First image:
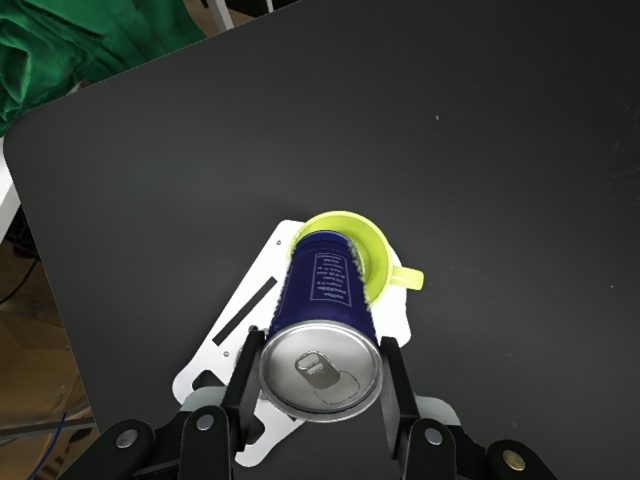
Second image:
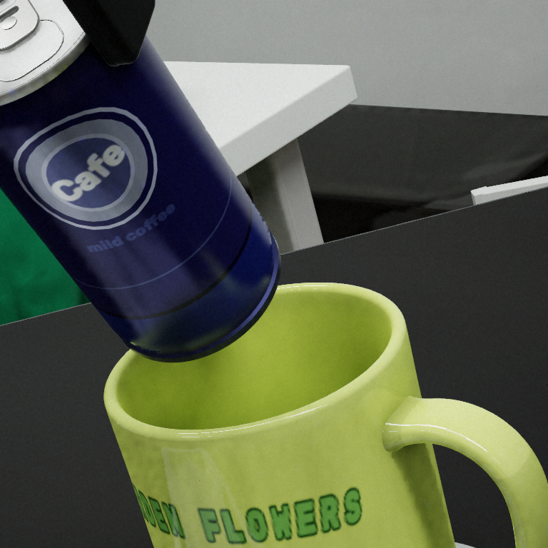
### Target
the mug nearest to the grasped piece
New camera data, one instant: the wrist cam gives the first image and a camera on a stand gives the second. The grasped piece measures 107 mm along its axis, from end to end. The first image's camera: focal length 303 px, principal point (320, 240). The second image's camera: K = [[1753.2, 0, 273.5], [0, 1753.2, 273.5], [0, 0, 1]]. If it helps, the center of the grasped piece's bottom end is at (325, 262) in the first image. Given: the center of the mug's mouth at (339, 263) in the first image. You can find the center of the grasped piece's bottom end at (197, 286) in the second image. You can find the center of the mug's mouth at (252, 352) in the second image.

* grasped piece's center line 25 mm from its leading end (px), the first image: (324, 278)
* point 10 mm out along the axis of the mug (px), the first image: (339, 263)
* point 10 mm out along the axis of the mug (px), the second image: (243, 320)
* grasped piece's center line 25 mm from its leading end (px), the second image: (158, 231)
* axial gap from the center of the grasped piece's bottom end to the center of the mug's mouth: 21.0 mm
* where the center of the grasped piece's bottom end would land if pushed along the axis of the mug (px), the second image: (216, 353)
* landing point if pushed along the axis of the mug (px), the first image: (325, 263)
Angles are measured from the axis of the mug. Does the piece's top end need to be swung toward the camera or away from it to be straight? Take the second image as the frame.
The top end needs to be swung away from the camera.
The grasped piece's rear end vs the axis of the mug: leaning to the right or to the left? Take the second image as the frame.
left
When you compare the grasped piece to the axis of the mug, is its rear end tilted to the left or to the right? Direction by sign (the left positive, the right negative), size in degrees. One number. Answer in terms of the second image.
13
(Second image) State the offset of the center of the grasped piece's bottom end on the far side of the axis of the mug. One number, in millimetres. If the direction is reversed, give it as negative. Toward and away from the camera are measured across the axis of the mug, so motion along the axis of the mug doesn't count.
5.5
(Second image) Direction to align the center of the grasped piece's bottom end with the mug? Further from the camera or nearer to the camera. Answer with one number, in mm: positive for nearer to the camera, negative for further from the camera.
5.5
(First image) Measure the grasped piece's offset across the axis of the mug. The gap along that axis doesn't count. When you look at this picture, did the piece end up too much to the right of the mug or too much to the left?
left
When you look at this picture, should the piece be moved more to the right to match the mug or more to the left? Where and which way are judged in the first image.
right
